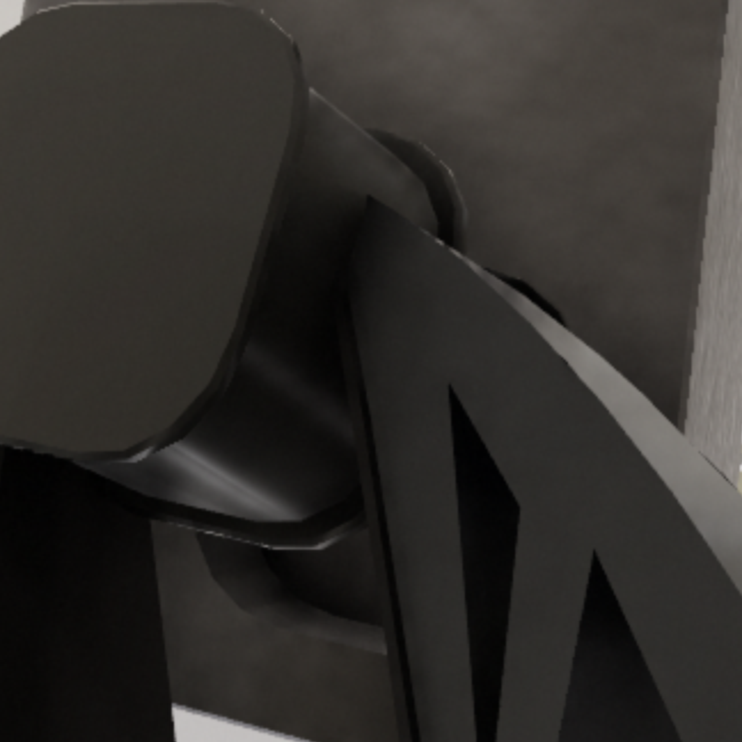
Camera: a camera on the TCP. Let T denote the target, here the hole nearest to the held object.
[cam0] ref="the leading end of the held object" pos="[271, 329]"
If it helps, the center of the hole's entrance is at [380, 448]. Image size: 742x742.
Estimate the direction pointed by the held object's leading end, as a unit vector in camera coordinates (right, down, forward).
[0.60, 0.44, 0.67]
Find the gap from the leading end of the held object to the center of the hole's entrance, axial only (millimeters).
28.4
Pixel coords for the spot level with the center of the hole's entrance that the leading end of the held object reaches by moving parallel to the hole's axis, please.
[402, 351]
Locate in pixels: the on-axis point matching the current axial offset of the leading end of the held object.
[244, 447]
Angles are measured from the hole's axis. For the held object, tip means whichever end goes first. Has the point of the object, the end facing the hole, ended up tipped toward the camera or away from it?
Toward the camera
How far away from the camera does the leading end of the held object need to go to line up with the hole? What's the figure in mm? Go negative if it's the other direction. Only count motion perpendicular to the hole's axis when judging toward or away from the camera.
1.4
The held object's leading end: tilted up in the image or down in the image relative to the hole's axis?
Down
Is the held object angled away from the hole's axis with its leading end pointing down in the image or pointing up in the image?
Down
